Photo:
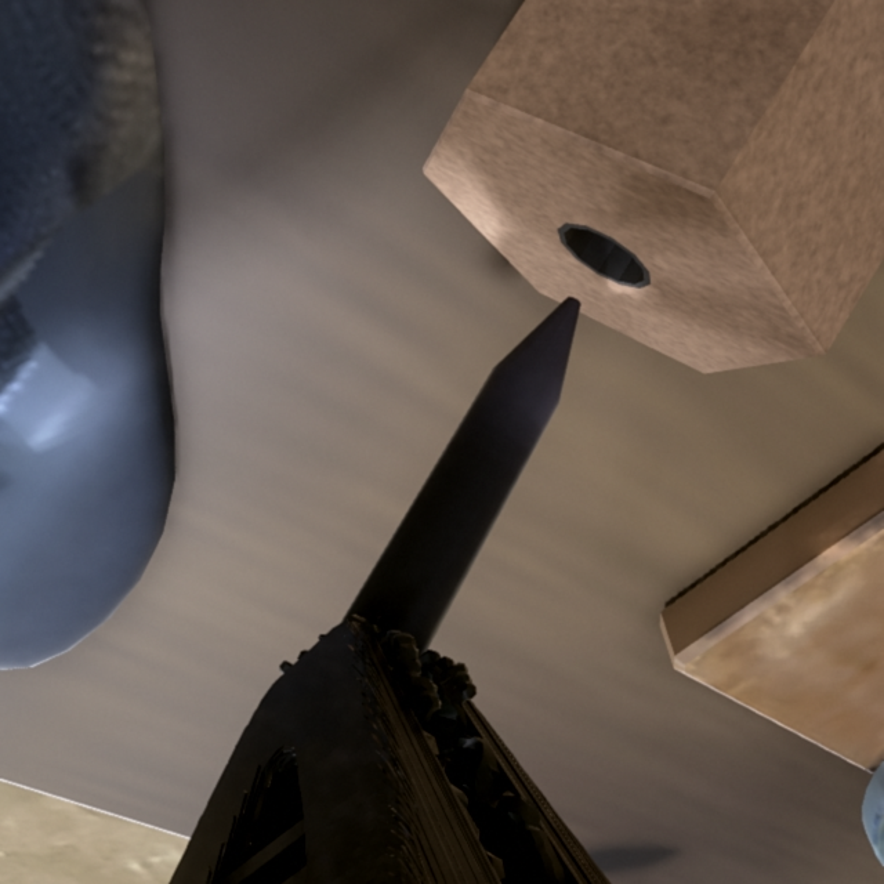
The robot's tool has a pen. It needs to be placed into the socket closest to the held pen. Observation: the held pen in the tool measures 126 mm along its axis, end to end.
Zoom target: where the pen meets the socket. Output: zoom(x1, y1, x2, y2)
zoom(350, 100, 800, 550)
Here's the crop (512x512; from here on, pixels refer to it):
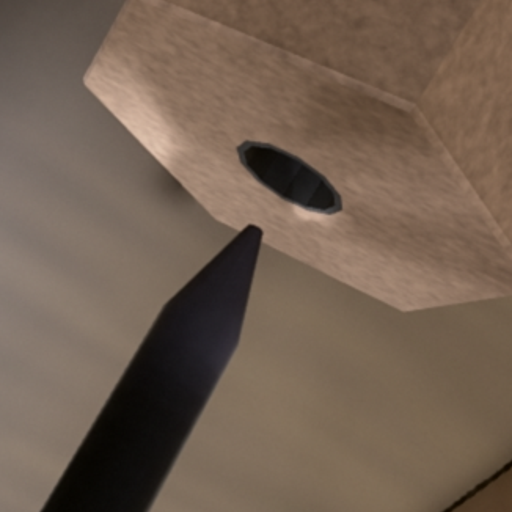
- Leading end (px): (255, 229)
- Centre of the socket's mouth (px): (289, 178)
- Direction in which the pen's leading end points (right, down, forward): [0.49, -0.84, 0.23]
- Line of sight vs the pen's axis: 64.8°
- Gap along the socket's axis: 5.8 mm
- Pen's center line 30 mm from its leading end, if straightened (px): (106, 463)
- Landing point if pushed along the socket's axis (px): (283, 185)
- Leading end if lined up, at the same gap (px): (260, 223)
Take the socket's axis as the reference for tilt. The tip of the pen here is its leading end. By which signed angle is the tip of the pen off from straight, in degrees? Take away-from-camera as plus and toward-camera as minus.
+8.0°
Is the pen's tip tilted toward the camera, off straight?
No.
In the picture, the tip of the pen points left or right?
left
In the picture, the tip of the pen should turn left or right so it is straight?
right
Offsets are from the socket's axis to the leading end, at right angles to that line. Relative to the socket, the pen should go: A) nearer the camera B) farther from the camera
A
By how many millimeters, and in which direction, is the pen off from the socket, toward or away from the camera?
2.5 mm away from the camera
